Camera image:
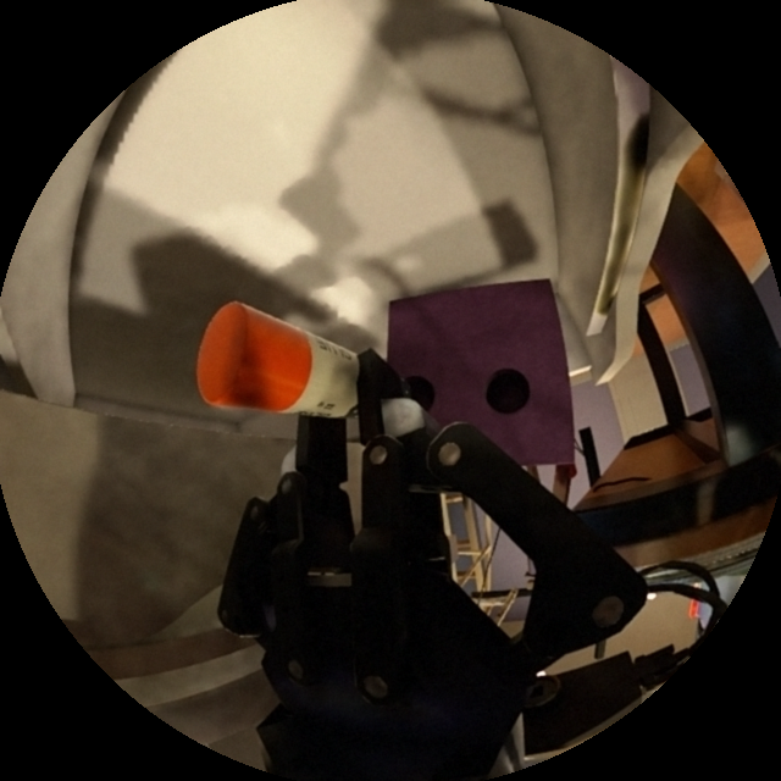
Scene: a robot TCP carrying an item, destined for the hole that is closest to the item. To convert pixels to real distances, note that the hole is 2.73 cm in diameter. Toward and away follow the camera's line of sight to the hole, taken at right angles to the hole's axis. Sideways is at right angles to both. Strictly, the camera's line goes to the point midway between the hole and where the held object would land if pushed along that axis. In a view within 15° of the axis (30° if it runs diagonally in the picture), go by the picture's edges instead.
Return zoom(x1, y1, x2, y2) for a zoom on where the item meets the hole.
zoom(220, 280, 480, 540)
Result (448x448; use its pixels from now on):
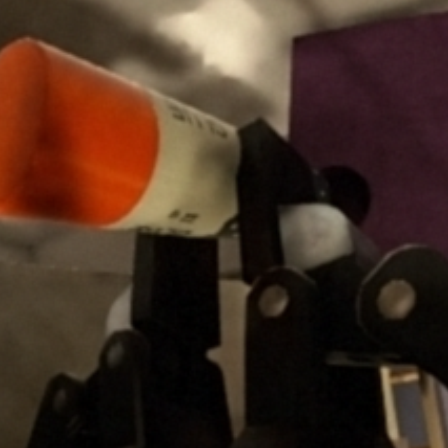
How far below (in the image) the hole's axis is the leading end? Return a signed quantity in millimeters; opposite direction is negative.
6.9
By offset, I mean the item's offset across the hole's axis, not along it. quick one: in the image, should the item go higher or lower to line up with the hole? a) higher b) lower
a
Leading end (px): (290, 200)
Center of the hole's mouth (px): (334, 200)
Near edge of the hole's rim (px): (365, 217)
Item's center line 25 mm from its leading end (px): (245, 189)
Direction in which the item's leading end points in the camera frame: [0.44, 0.13, 0.89]
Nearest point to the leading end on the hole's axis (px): (294, 176)
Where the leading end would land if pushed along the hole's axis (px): (331, 220)
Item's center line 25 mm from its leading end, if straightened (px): (249, 180)
